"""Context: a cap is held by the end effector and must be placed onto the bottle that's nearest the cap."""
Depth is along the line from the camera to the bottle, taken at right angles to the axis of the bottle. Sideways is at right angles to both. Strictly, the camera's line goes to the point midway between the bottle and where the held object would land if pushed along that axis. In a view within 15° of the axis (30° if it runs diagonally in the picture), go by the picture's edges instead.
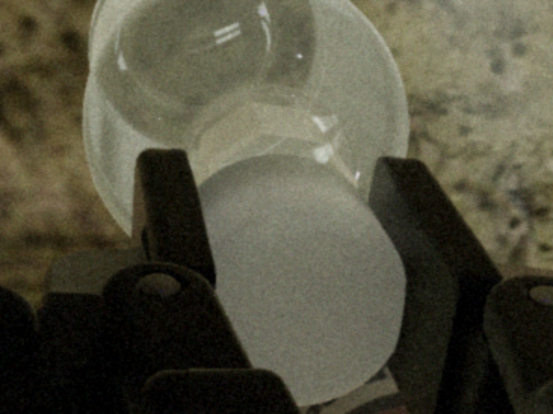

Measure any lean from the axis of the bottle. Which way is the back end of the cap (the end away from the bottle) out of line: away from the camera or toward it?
Away from the camera

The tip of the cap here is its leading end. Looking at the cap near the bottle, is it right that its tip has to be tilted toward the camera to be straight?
No

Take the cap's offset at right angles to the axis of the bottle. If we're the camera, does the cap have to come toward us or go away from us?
toward us

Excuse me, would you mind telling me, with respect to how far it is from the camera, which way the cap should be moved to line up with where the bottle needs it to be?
Nearer the camera

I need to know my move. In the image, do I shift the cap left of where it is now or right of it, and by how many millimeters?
Right of it, 3.8 mm
